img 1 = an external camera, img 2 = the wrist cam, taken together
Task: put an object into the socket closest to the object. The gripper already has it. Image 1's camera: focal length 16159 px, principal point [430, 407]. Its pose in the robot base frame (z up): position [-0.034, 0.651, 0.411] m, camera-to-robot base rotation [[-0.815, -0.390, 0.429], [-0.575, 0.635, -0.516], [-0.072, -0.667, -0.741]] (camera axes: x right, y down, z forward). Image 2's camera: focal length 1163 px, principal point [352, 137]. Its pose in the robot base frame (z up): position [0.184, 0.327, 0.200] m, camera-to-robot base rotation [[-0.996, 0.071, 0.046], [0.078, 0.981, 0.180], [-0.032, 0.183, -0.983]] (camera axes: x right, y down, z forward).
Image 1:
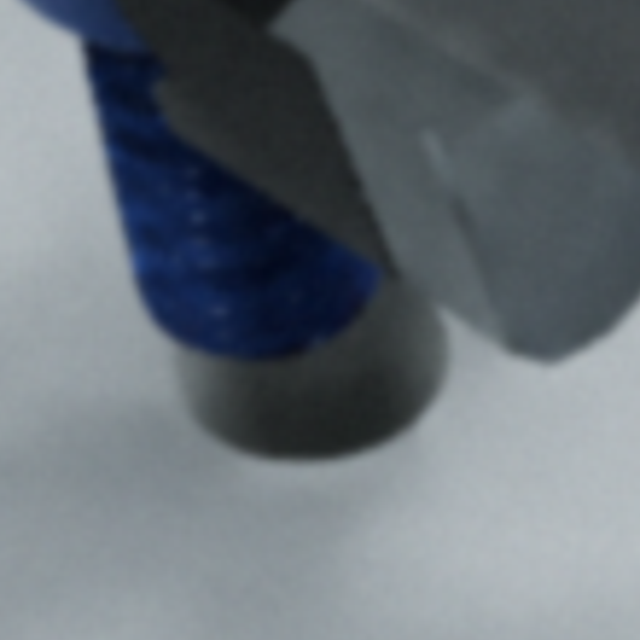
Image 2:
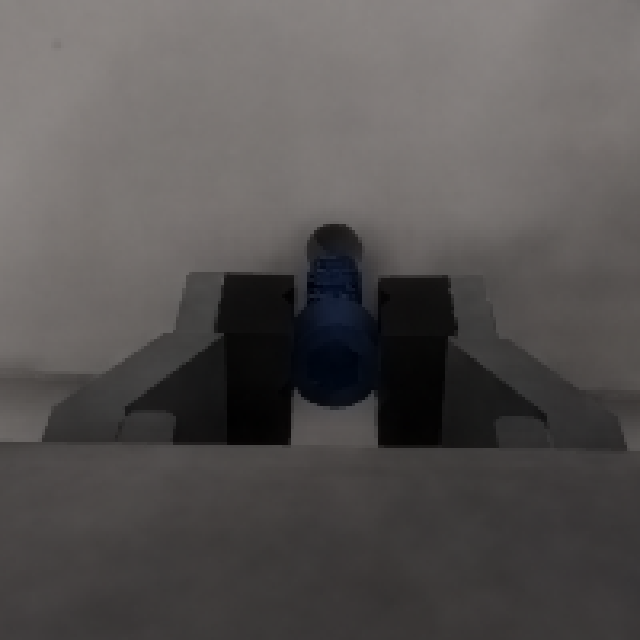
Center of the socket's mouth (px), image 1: [311, 356]
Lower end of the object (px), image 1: [261, 268]
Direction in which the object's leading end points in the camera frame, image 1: [0.11, 0.56, 0.82]
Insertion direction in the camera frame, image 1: [0.07, 0.67, 0.74]
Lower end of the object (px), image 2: [334, 276]
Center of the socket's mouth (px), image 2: [334, 251]
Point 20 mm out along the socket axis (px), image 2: [327, 290]
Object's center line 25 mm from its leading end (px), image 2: [335, 353]
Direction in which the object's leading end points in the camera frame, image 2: [-0.02, -0.31, 0.95]
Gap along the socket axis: 6.4 mm
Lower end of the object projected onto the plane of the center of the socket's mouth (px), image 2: [336, 264]
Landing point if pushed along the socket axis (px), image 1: [276, 400]

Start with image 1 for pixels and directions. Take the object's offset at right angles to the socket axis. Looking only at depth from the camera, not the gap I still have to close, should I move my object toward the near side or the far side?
Toward the far side.

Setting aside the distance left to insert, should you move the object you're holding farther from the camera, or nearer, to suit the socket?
Farther

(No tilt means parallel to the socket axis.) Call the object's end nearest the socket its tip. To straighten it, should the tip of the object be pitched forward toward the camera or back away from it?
The tip should be pitched forward toward the camera.

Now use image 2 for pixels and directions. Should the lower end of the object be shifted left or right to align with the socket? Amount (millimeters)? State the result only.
Left, 0.7 mm

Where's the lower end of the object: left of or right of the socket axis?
Right

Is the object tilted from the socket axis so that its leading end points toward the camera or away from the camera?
Toward

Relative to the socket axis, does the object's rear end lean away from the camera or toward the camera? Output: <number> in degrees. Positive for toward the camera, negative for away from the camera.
-7
